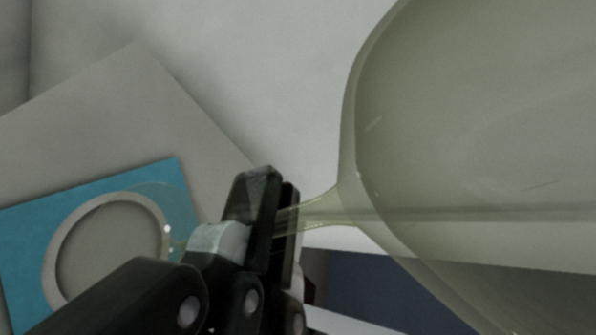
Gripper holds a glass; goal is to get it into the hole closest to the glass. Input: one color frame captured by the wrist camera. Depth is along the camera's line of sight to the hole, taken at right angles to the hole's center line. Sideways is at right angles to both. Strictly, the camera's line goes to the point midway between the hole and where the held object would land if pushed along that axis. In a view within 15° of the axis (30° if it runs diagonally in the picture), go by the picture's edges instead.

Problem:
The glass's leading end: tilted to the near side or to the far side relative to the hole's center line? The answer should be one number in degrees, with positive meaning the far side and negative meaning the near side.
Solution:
-2
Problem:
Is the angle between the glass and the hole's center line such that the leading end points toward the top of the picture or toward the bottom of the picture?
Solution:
down
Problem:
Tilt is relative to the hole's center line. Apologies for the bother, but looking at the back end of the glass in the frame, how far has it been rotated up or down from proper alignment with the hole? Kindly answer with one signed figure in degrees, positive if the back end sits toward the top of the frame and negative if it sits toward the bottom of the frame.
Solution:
+15°
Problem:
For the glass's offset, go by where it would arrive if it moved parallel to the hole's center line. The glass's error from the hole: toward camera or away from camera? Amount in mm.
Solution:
Toward camera, 11.1 mm.
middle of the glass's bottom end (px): [159, 257]
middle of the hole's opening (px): [116, 250]
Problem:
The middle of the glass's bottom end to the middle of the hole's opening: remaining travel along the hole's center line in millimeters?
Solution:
Can't tell exactly at this size: probably 101 to 126 mm. A closer look would settle it.
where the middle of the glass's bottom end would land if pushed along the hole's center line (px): [106, 242]
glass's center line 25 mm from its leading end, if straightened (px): [183, 263]
